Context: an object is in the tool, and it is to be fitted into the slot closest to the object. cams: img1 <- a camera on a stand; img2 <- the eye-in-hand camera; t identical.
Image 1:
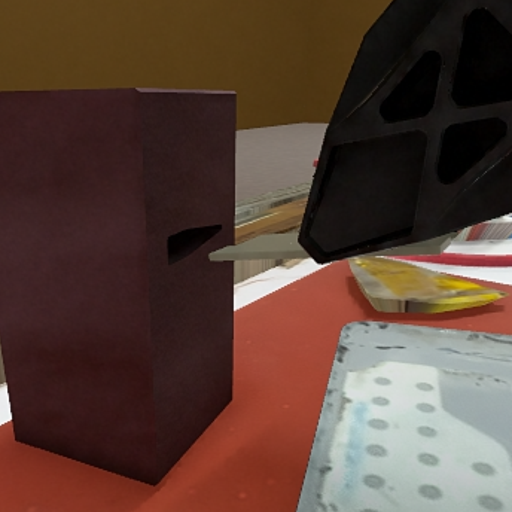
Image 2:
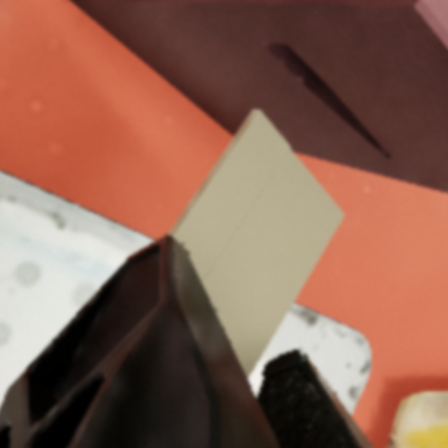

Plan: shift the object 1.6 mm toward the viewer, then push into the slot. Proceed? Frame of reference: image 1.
Not yet. Swing the object's tail end 7 deg toward the bottom of the picture and 10 deg away from the viewer, pivoting on its leading end. Then make that move, and push it straight in.
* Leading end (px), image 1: (236, 245)
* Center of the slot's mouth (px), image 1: (197, 238)
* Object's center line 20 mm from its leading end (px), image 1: (335, 241)
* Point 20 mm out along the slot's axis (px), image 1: (296, 248)
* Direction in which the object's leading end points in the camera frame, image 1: [-0.81, -0.04, 0.59]
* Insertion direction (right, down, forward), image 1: [-0.89, -0.15, 0.42]
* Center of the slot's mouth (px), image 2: (335, 104)
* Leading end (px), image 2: (303, 164)
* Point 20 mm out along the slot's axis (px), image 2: (246, 248)
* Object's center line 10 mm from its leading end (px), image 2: (260, 231)
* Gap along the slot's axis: 7.8 mm
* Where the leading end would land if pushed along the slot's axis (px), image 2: (336, 110)
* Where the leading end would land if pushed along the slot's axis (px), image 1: (200, 241)

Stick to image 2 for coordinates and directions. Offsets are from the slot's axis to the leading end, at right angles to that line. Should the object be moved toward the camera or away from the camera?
toward the camera
